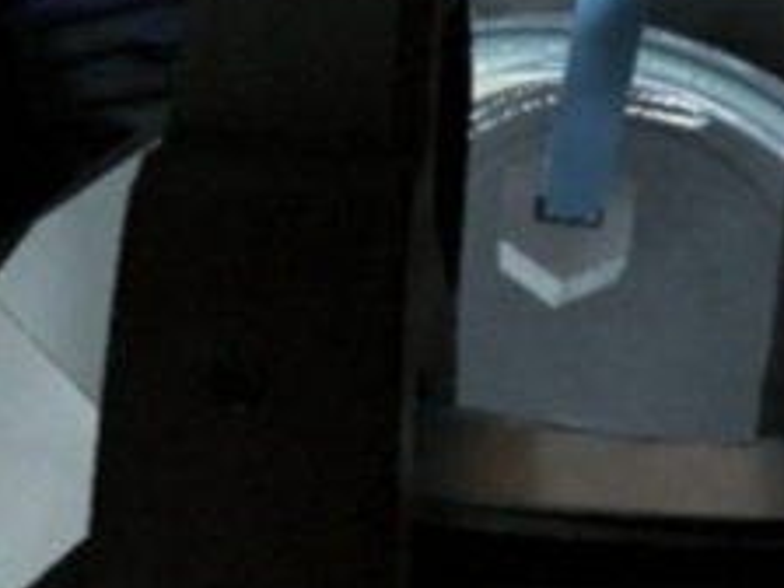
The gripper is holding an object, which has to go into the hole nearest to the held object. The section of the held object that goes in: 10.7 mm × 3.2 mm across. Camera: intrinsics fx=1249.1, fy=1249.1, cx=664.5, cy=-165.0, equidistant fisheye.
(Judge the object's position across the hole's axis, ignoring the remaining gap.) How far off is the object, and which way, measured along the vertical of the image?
4 mm toward the bottom
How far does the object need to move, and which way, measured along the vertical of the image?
4 mm toward the top
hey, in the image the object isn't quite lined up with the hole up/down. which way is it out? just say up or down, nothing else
down
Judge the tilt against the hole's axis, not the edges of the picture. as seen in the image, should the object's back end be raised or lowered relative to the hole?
it should be lowered.
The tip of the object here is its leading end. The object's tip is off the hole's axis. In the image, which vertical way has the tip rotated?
Down
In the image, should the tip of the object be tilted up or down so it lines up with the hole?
up
